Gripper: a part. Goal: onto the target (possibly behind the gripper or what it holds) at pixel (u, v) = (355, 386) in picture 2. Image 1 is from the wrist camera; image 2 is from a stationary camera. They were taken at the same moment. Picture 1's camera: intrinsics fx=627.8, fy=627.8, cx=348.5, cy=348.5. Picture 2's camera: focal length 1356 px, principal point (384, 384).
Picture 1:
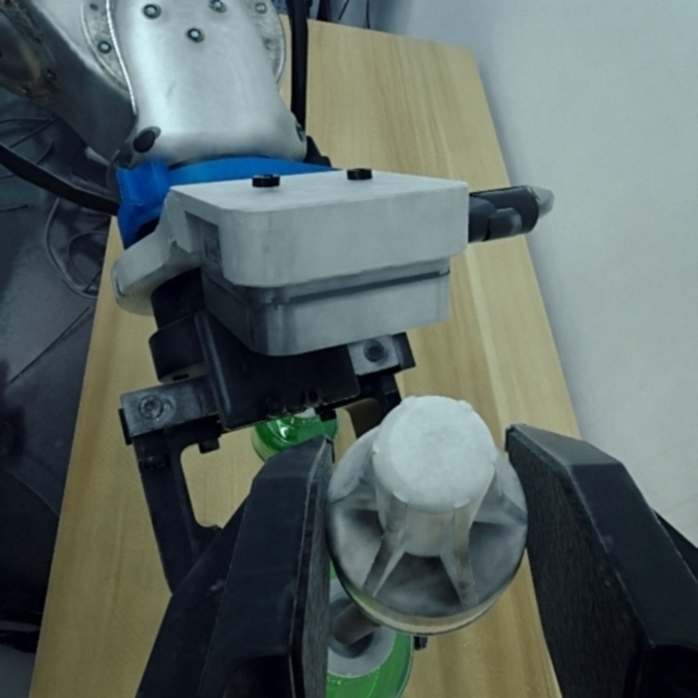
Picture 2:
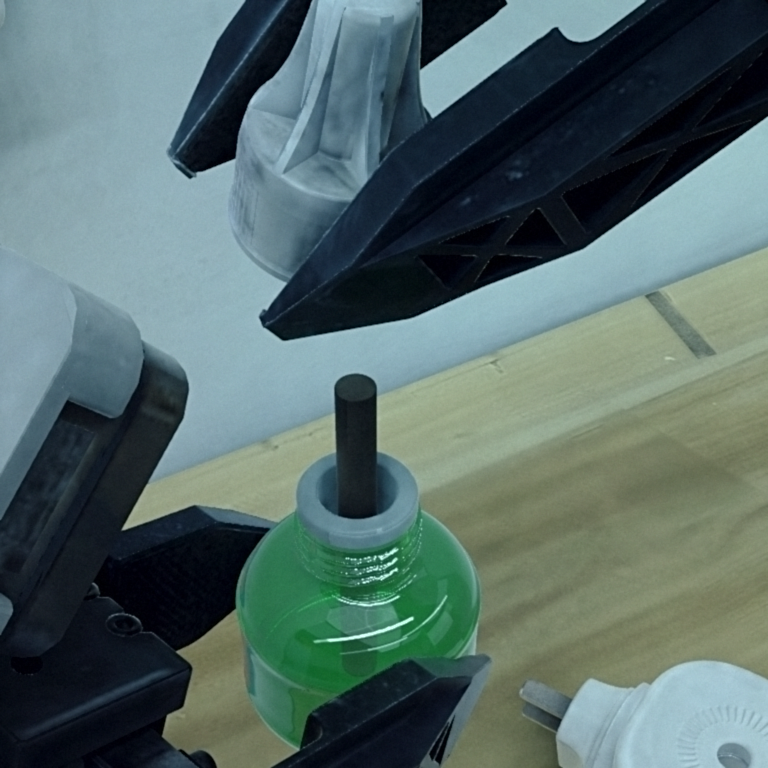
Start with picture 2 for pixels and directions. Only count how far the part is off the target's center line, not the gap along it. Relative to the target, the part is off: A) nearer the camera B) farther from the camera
A
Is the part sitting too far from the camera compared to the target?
No
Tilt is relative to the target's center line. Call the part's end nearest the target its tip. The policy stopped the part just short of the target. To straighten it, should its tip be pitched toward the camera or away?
Its tip should be pitched toward the camera.
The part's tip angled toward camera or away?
away
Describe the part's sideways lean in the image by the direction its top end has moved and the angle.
Right, 9.5°
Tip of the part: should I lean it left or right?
Right.
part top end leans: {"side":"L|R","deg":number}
{"side":"R","deg":9.5}
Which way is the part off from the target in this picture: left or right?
left
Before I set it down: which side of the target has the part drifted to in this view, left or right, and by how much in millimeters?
Left, 3.6 millimeters
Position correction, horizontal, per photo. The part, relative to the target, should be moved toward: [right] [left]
Right
